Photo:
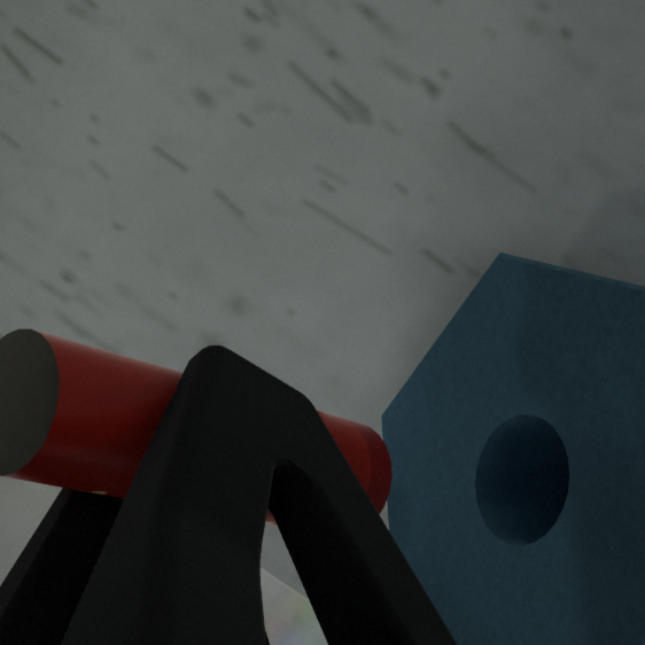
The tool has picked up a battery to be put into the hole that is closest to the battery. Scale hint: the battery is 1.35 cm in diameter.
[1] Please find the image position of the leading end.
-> (351, 480)
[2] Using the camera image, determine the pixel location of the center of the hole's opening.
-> (520, 479)
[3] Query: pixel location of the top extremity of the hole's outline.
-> (528, 414)
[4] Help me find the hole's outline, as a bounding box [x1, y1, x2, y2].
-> [475, 414, 569, 545]
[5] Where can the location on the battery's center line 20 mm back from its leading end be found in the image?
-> (233, 453)
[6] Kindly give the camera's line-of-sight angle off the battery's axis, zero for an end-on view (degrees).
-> 40°
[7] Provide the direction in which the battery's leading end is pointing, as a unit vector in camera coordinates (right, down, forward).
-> [0.68, 0.21, 0.70]
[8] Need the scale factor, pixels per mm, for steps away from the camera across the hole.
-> 5.4
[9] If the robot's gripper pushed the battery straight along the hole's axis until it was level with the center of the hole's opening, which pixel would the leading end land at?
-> (542, 505)
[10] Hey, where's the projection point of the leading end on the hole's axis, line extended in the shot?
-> (332, 453)
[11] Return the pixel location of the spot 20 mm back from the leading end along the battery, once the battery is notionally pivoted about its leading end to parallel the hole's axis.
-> (204, 461)
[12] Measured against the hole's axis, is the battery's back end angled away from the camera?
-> No
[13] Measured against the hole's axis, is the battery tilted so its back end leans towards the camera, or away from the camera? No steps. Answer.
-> Towards
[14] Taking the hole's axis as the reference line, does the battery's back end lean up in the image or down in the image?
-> Up
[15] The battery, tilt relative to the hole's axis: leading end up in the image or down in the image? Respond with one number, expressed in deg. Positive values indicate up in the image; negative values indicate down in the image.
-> -4
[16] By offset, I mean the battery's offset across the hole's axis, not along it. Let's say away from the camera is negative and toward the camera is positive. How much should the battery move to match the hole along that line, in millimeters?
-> -4.5 mm
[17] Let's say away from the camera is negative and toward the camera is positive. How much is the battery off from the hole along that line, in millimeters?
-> +4.5 mm
